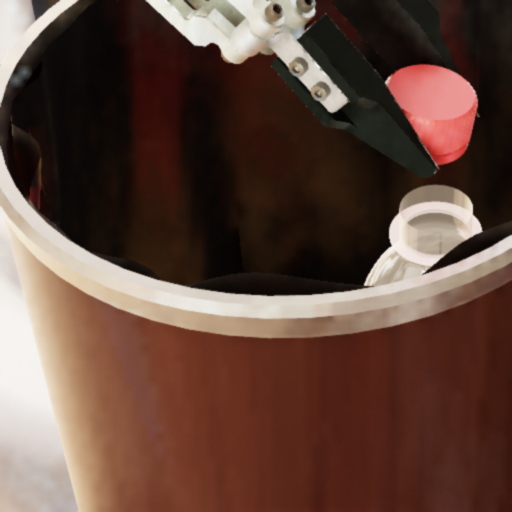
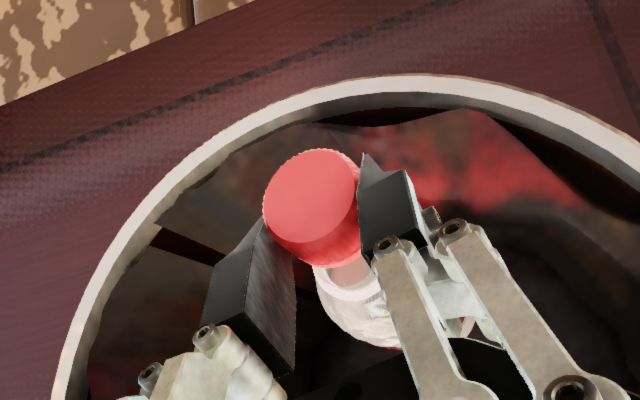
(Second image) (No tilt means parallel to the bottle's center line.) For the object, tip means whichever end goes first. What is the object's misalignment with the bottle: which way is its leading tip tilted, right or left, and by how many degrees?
Right, 5 degrees
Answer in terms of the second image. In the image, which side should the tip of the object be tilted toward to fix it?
Left
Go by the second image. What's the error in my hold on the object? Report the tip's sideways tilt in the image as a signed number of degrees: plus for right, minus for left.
5°
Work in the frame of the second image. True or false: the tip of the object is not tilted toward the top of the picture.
True
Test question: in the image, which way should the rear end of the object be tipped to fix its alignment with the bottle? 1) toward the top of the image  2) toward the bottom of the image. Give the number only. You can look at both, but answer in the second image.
2
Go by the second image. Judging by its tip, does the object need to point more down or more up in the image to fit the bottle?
up
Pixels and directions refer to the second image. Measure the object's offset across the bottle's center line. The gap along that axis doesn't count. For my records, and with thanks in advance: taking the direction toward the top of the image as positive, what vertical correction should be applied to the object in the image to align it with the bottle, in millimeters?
-2.0 mm
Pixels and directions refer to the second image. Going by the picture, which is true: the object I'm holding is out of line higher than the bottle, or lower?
higher
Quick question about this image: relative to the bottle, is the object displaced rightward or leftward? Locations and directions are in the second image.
It's displaced rightward.
